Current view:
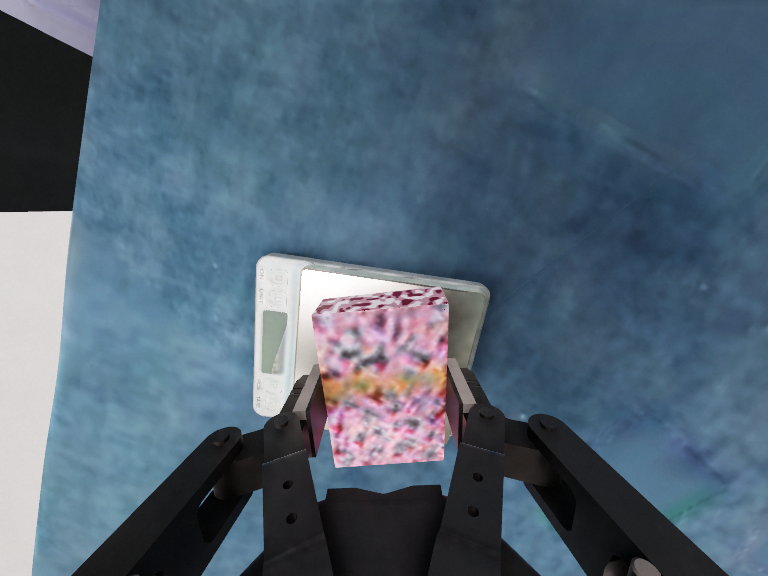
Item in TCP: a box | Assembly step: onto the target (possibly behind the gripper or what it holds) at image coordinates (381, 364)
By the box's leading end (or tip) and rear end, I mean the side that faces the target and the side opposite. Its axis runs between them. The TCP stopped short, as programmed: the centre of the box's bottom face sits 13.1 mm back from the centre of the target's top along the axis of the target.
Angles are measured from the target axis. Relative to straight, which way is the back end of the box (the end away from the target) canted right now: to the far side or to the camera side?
Far side

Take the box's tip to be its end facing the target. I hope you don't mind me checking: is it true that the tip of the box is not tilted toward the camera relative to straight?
No

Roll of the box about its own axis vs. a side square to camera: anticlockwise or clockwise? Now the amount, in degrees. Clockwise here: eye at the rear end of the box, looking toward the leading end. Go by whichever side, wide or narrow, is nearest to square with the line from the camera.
3° anticlockwise

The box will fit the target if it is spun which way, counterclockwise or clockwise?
clockwise

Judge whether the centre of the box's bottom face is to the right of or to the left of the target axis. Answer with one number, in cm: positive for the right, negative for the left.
0.22

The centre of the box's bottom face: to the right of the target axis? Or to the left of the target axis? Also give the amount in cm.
0.22 cm right

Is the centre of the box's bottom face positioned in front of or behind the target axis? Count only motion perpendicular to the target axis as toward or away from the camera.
In front

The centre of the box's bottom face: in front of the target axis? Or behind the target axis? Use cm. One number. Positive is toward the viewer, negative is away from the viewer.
0.41
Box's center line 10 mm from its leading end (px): (385,384)
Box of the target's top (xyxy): [289, 265, 488, 446]
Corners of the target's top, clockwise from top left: (299,265), (488,293), (448,446), (289,426)
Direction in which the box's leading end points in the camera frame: [-0.01, -0.38, 0.92]
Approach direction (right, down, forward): [0.01, -0.28, 0.96]
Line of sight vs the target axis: 31°
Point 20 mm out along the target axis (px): (380,386)
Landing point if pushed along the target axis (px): (385,358)
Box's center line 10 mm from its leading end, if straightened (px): (385,382)
